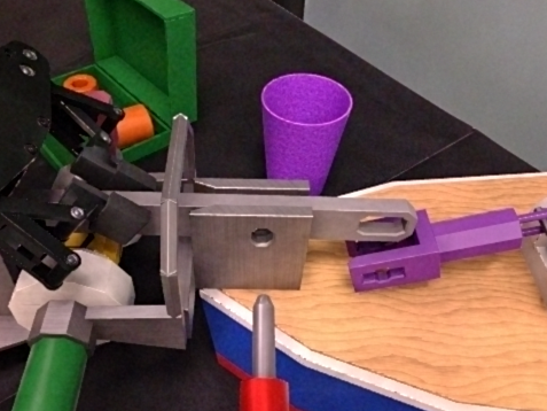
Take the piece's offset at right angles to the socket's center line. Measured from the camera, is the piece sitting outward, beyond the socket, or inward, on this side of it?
Inward
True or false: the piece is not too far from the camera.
True
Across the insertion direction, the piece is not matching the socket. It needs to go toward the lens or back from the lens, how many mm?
Back from the lens, 3.0 mm.
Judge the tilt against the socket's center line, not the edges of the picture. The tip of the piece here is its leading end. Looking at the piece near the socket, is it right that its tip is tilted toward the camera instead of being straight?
Yes
